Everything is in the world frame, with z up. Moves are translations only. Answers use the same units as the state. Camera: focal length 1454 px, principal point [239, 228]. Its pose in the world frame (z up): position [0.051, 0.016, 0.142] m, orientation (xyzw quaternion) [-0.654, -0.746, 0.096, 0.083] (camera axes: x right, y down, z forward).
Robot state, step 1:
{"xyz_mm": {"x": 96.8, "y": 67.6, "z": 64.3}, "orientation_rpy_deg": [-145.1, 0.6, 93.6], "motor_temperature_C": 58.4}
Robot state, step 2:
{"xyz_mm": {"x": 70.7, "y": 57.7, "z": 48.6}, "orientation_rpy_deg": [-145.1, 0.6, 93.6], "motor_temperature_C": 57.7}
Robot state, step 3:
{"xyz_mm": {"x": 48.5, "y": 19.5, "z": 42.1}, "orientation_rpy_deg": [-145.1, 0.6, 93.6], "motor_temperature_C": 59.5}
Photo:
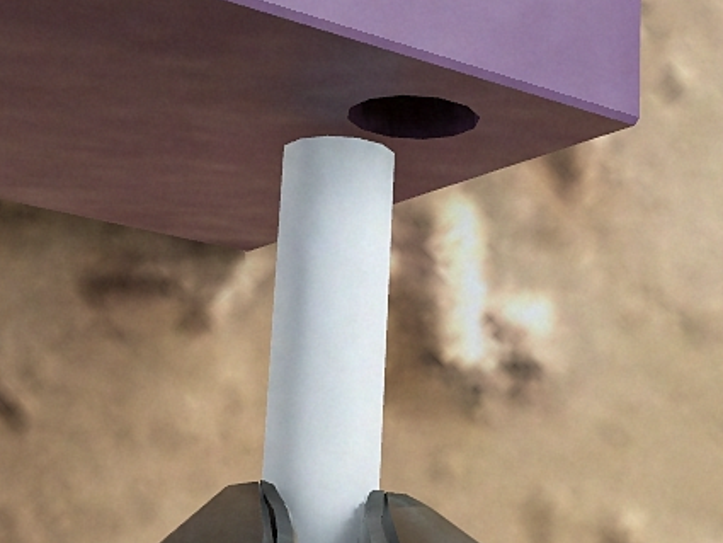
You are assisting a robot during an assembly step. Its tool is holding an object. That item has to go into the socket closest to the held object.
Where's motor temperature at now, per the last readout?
59.5 C

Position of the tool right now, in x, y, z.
{"x": 48.5, "y": 19.5, "z": 42.1}

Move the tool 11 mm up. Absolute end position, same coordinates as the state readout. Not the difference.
{"x": 48.5, "y": 19.5, "z": 53.1}

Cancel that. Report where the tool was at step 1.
{"x": 96.8, "y": 67.6, "z": 64.3}
